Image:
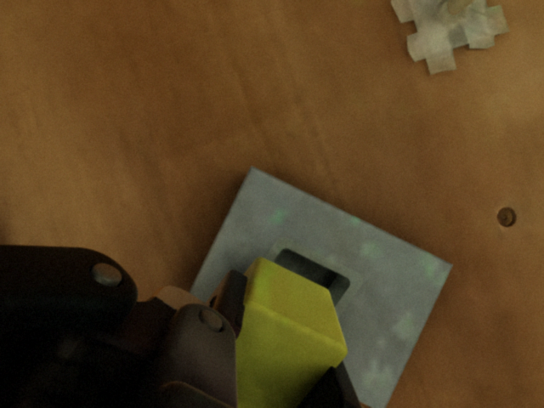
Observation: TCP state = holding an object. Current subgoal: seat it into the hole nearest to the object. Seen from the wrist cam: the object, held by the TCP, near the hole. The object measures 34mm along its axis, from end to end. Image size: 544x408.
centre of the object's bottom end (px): [270, 302]
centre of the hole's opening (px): [295, 295]
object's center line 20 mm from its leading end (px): [267, 334]
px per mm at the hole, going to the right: 2.6
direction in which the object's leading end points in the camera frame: [0.04, -0.17, 0.99]
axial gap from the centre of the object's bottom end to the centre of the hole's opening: 9 mm
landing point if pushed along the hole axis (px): [270, 295]
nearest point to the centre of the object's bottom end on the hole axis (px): [297, 302]
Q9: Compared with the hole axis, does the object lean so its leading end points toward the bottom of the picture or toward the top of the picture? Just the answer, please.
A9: up
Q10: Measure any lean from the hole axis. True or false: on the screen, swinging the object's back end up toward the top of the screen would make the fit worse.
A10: False
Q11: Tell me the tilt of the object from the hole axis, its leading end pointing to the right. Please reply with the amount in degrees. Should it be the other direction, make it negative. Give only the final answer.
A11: 3
